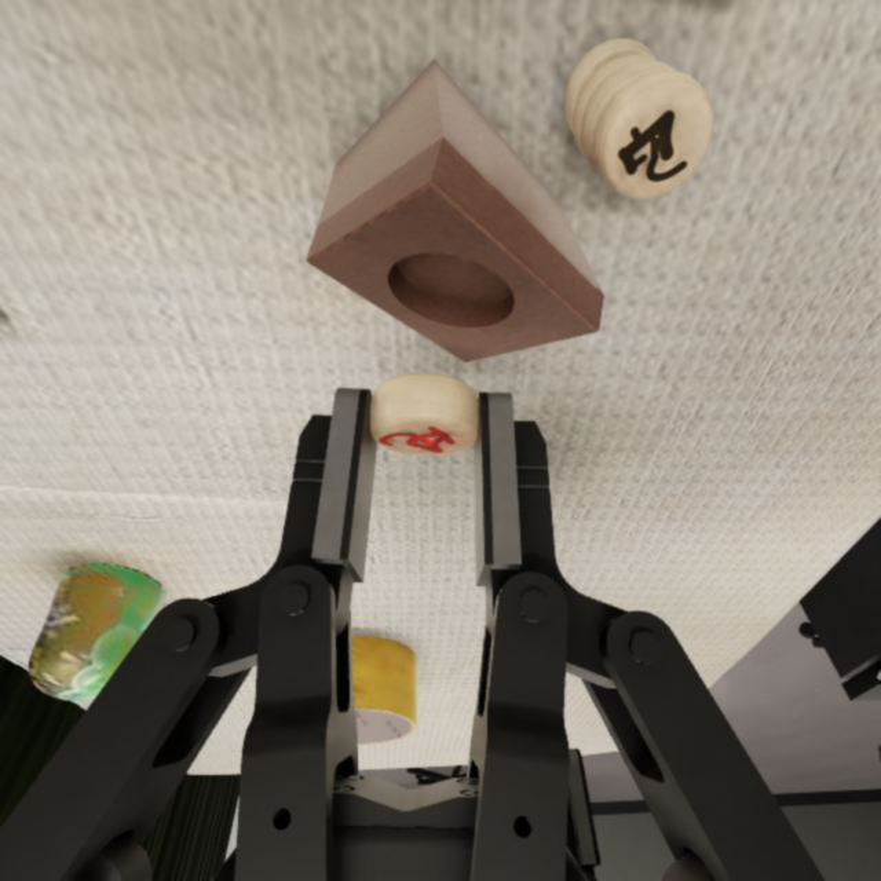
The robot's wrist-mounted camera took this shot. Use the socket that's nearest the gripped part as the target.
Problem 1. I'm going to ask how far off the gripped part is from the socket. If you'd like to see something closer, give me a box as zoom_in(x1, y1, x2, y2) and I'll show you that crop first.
zoom_in(250, 150, 600, 500)
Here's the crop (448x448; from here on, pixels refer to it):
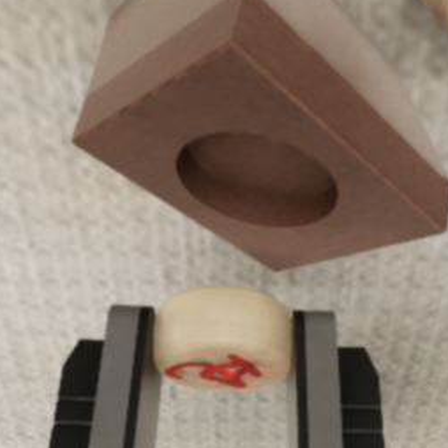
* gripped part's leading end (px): x=224, y=313
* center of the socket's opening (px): x=256, y=184
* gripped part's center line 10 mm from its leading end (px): x=222, y=365
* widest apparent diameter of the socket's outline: 166 px
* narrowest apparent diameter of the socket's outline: 88 px
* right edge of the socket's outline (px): x=335, y=205
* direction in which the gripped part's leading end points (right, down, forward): [0.03, -0.93, 0.36]
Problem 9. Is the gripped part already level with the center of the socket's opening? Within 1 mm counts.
no
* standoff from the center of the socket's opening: 25 mm
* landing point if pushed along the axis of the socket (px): x=254, y=192
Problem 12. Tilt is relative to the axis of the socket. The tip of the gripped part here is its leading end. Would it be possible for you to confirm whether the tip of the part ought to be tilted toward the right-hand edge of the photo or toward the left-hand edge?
It ought to be tilted toward the right-hand edge.
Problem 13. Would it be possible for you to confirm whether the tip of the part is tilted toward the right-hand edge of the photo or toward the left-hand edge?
It is tilted toward the left-hand edge.
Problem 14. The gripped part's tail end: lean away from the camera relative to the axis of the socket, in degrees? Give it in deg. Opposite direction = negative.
-7
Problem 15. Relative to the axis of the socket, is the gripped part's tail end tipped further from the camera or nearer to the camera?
nearer
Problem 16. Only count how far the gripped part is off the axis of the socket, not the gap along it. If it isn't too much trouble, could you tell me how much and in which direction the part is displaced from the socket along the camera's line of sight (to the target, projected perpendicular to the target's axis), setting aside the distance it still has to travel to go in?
3 mm away from the camera
